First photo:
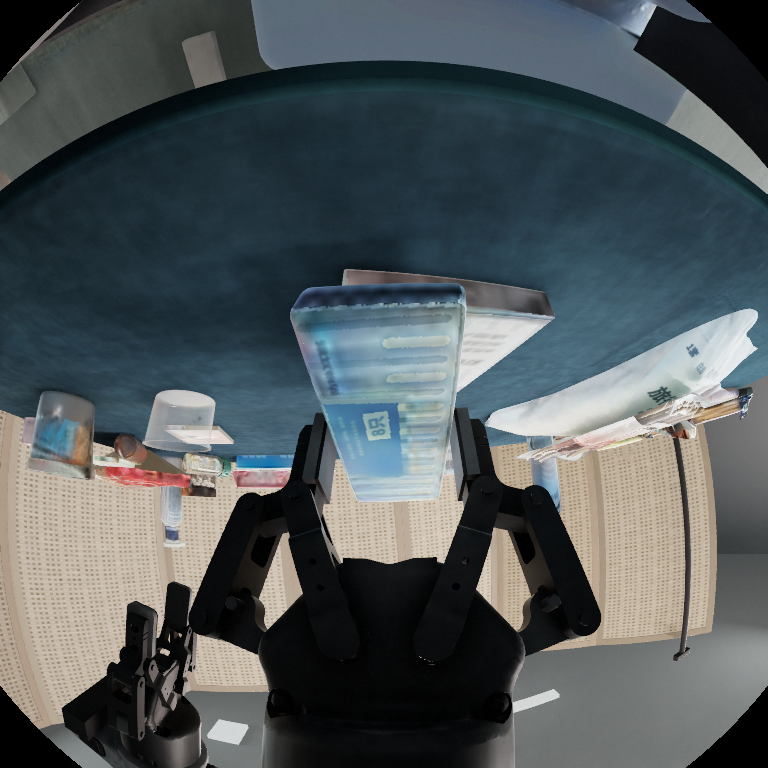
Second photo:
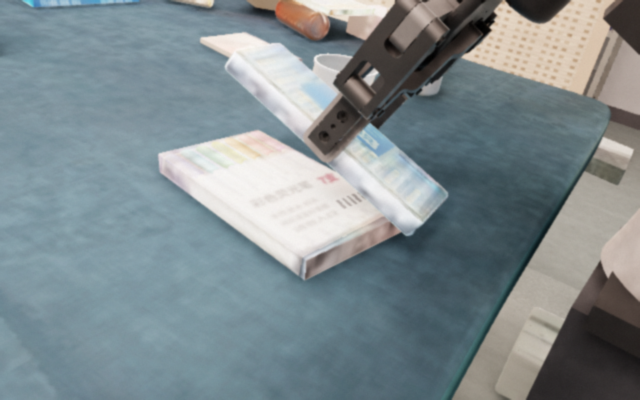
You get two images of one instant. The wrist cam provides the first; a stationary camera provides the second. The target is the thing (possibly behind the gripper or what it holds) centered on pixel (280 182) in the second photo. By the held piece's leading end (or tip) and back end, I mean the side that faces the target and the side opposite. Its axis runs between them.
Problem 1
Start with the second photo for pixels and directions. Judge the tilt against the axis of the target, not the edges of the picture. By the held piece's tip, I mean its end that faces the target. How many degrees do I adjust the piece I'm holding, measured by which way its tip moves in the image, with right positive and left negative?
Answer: 23°
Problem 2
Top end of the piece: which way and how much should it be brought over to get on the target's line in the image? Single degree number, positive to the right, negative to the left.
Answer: -23°
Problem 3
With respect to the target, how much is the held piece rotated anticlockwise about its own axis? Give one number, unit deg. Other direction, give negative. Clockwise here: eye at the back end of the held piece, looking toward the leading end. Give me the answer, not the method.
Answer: 15
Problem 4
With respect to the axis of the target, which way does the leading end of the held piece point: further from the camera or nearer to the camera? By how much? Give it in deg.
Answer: further, 7 deg
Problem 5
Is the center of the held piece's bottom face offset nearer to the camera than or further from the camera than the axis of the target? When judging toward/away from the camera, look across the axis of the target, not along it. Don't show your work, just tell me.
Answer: further
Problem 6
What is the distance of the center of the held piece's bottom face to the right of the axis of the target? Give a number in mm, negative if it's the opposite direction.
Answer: 27
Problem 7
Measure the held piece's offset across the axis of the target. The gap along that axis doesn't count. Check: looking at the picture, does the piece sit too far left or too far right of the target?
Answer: Too far right
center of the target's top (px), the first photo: (417, 369)
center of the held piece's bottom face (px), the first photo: (393, 417)
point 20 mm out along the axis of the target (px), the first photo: (421, 403)
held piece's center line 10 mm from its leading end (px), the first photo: (393, 434)
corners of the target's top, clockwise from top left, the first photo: (349, 298), (557, 317), (447, 402), (327, 403)
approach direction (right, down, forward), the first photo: [-0.07, -0.94, 0.32]
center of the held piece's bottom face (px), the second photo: (332, 141)
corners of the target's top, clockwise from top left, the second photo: (151, 152), (262, 128), (410, 211), (306, 260)
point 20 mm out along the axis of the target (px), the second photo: (284, 153)
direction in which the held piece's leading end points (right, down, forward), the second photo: [-0.53, 0.66, 0.52]
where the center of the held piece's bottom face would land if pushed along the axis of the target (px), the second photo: (323, 186)
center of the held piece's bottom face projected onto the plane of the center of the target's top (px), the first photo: (388, 356)
